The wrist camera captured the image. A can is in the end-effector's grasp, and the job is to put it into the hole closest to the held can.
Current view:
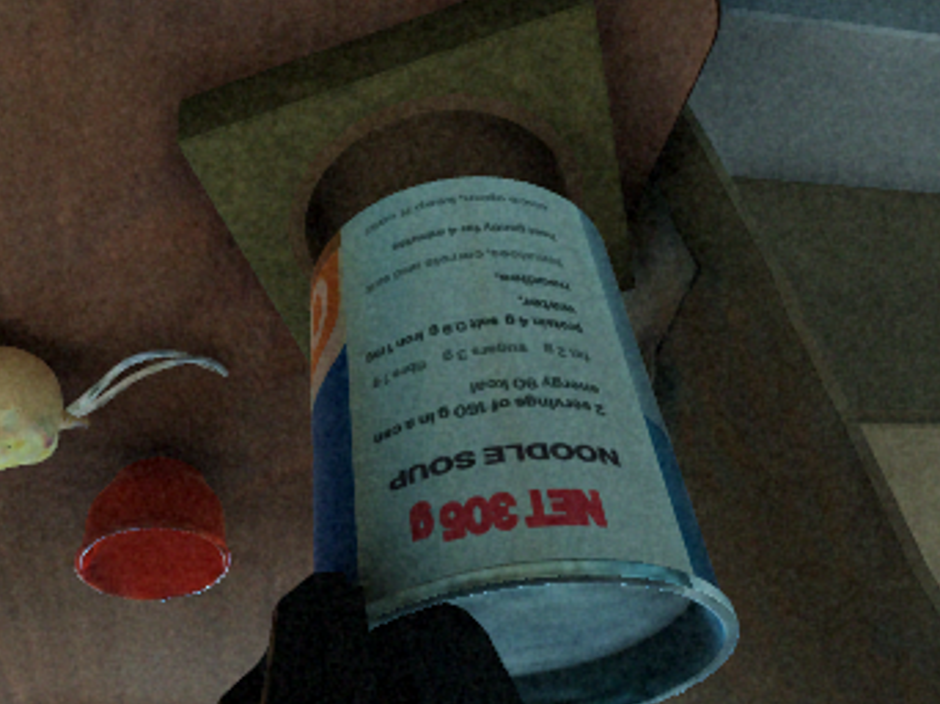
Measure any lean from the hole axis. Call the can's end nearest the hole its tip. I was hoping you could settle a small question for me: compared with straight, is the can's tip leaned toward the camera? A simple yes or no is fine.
Yes
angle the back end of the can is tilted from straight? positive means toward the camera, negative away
-1.7°
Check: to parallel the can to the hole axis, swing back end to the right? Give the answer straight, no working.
Yes
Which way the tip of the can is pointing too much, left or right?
It points too much to the right.
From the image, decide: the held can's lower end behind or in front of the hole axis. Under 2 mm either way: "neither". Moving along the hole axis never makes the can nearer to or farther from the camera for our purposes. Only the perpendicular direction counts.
In front
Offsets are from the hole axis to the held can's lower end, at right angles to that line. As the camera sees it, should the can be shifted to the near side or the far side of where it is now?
the far side
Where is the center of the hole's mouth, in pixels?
[437, 224]
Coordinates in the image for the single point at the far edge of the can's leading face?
[480, 377]
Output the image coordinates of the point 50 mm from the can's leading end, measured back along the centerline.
[494, 502]
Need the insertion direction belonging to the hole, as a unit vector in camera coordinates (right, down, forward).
[-0.12, -0.71, 0.70]
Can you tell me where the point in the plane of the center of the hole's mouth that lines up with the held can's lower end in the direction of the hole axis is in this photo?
[437, 205]
